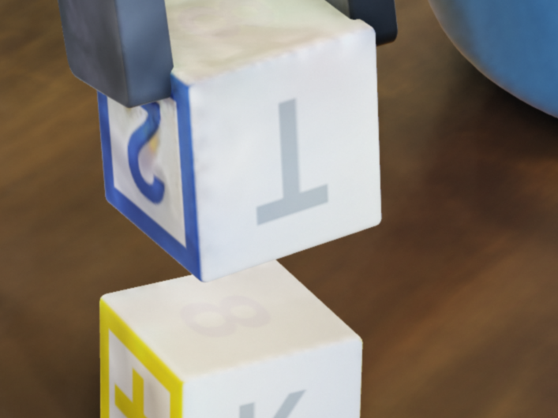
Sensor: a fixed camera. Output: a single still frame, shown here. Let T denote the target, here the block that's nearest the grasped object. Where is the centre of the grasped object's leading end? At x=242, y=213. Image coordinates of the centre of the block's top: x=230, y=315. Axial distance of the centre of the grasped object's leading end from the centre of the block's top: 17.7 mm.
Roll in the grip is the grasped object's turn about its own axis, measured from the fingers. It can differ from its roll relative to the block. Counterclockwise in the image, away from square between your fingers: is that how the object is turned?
Yes
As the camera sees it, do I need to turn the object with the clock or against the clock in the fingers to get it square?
with
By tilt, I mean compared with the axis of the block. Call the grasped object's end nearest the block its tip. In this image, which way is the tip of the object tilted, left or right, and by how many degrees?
Right, 3.6 degrees
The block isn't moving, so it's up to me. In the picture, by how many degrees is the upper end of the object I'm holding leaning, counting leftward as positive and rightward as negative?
3.6°
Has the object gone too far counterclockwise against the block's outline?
Yes
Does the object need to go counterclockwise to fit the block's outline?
No
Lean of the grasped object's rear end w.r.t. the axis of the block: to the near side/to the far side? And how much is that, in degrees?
2.4 degrees to the near side
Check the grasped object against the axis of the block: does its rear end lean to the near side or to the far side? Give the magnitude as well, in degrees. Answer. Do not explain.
2.4 degrees to the near side
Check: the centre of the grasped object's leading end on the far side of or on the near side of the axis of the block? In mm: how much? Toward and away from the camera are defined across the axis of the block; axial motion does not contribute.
2.1 mm to the near side
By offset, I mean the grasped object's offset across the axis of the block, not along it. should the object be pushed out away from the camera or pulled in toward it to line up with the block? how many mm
pushed out away from the camera, 2.1 mm
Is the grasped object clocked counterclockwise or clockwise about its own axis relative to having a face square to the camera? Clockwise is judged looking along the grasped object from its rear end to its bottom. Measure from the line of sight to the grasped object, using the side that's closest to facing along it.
Counterclockwise
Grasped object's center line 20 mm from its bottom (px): x=235, y=89
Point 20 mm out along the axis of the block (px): x=231, y=192
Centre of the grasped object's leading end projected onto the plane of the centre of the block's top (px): x=241, y=321
